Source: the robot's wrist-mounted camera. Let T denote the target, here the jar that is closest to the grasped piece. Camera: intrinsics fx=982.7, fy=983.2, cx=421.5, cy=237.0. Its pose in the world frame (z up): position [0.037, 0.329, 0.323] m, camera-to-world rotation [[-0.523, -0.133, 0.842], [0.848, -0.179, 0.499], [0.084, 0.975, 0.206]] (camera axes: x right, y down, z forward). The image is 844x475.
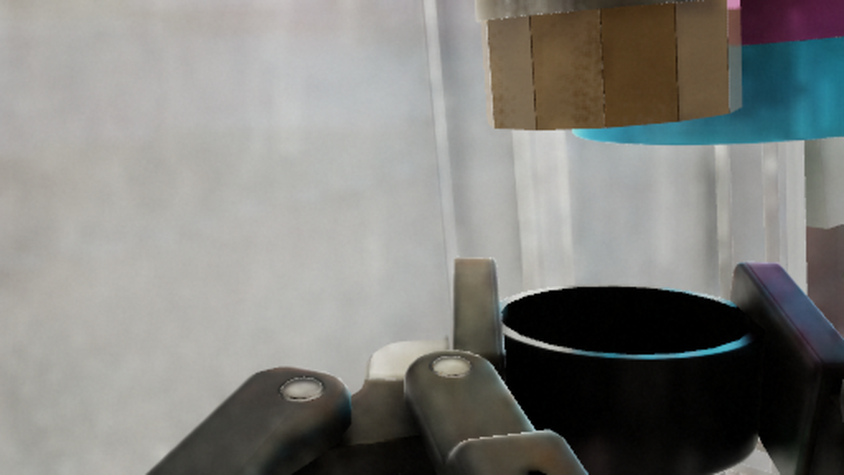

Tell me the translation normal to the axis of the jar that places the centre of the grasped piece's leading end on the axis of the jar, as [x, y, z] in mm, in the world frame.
[-1.2, -1.4, 0.0]

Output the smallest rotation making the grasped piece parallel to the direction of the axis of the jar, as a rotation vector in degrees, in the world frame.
[-4, -2, 0]

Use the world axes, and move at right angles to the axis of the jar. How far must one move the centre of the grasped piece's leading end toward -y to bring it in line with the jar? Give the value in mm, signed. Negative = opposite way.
1.4

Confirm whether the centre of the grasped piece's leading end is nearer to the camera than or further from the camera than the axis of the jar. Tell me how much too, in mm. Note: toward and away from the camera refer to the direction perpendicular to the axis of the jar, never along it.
Hard to tell from this view: probably between 4.0 mm nearer and 7.0 mm further. A closer look or another angle would help.

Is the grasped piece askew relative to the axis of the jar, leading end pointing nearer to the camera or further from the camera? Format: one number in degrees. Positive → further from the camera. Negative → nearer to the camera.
1.3

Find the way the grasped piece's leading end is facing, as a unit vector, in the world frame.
[-0.03, 0.06, -1.00]

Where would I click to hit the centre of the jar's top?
x=612, y=116

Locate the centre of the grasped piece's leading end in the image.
x=622, y=316

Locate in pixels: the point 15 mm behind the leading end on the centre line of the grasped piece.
x=620, y=404

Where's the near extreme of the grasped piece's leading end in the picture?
x=624, y=359

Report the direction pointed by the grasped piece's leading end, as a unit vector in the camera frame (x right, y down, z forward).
[-0.02, -0.98, -0.20]

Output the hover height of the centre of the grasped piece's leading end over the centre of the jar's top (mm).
32.3 mm

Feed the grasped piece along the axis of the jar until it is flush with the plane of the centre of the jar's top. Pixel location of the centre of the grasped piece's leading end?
x=613, y=115
